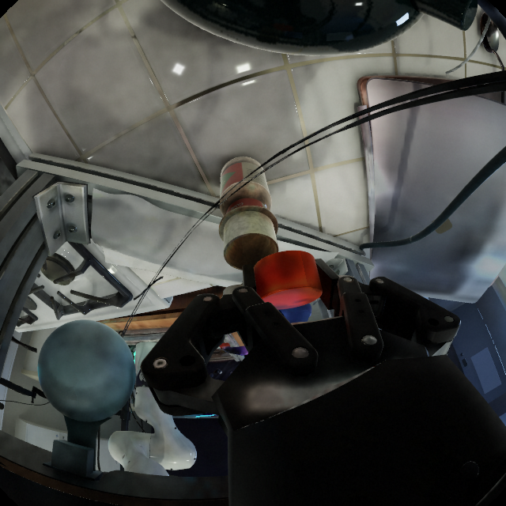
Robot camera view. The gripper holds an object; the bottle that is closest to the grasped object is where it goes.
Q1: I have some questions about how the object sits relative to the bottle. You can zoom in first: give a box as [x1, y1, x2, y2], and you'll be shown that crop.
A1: [190, 180, 380, 370]
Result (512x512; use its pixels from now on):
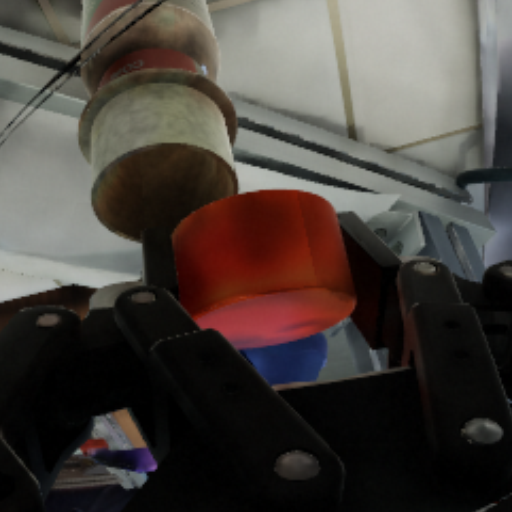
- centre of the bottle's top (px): (165, 197)
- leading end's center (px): (254, 231)
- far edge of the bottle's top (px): (176, 243)
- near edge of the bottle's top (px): (152, 143)
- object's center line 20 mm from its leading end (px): (267, 305)
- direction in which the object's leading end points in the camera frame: [-0.11, -0.86, 0.50]
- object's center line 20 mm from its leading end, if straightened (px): (268, 296)
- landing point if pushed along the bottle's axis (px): (248, 206)
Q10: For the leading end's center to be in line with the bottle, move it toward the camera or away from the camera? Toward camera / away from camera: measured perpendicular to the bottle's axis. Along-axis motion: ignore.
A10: toward
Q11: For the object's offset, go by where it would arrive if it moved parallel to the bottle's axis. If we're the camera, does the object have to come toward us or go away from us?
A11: toward us
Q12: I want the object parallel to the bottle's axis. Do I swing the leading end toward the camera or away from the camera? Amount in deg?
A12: away, 13°
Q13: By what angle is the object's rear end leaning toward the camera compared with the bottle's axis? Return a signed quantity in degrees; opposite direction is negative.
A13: -13
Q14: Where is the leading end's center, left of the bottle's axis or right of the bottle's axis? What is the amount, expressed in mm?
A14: right, 20.8 mm
